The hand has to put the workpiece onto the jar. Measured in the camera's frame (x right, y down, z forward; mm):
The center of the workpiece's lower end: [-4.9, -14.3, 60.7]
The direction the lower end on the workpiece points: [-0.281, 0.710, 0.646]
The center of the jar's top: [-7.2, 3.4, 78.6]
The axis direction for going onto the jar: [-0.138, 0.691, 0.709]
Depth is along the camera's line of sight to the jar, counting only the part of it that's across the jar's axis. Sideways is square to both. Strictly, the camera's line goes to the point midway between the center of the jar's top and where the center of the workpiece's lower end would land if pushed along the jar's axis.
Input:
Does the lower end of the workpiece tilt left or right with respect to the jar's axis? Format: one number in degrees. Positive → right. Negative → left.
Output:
-8
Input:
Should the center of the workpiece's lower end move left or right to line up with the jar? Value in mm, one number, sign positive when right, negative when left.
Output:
1
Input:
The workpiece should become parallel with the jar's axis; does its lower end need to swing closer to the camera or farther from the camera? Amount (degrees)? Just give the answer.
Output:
farther, 3°
